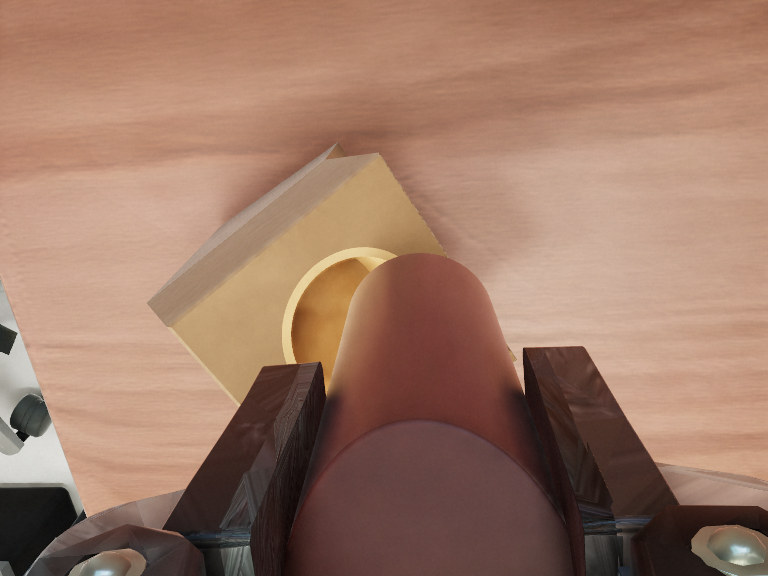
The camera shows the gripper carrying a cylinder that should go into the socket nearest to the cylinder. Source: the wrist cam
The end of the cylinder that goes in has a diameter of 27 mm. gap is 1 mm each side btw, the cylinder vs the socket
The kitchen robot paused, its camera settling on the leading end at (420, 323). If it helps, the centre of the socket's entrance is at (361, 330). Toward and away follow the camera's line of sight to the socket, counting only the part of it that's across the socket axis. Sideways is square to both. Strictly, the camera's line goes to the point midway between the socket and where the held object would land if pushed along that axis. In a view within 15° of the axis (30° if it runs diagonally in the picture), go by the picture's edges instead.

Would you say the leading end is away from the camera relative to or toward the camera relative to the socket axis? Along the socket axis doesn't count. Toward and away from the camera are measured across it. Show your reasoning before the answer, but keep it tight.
Leading end at (420, 323), socket at (361, 330)
Gap along the axis ≈ 12.3 mm
Pushed straight in, it lands at (391, 313)
Its miss has a component of 21.9 px away from the camera
Scale that way ≈ 4.52 px/mm
Offset = 21.9 / 4.52 = 4.8 mm
So: away

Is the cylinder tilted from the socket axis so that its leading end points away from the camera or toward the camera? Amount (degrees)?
away, 21 degrees

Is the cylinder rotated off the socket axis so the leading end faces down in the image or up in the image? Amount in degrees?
up, 19 degrees
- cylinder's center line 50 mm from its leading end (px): (427, 469)
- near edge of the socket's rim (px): (296, 305)
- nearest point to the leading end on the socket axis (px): (388, 341)
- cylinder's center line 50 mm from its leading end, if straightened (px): (615, 392)
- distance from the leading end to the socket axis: 7.1 mm
